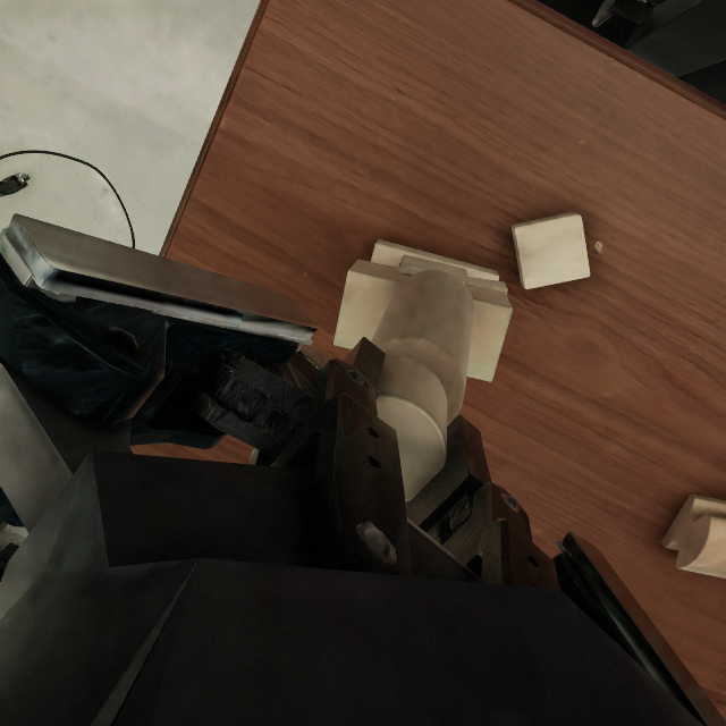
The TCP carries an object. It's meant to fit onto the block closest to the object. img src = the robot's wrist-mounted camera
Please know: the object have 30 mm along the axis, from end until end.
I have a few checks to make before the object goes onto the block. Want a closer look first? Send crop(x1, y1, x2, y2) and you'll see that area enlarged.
crop(240, 230, 510, 500)
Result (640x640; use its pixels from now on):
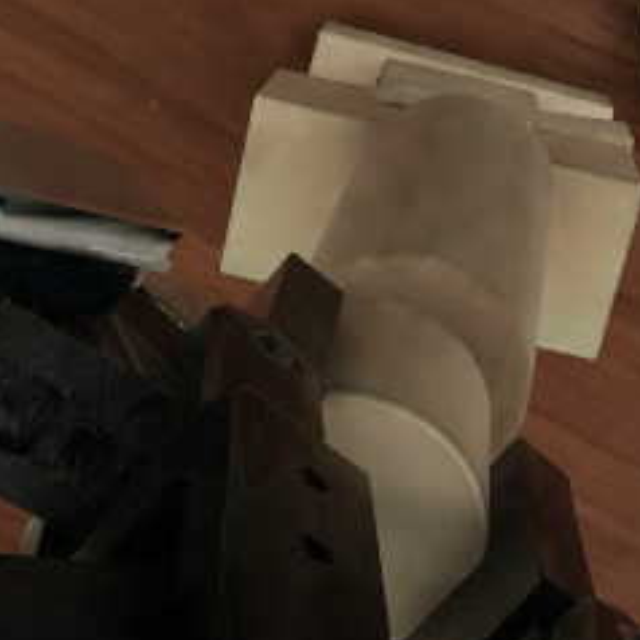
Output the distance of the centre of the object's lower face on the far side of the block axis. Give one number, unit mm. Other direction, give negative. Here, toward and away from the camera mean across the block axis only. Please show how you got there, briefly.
Leading end at (366, 412), block at (399, 381)
Gap along the axis ≈ 4.7 mm
Pushed straight on, it lands at (369, 398)
Its miss has a component of 22.1 px farther from the camera
Scale that way ≈ 7.85 px/mm
Offset = 22.1 / 7.85 = 2.8 mm
Answer: 2.8
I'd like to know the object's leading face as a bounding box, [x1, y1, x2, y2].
[245, 297, 489, 521]
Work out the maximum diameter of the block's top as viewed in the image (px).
263 px
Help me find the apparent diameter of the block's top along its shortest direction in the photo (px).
246 px
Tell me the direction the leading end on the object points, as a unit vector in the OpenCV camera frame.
[0.12, -0.32, 0.94]
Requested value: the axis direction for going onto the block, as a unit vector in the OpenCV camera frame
[0.11, -0.29, 0.95]
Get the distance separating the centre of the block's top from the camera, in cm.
18.7 cm
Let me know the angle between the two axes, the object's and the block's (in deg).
2 degrees
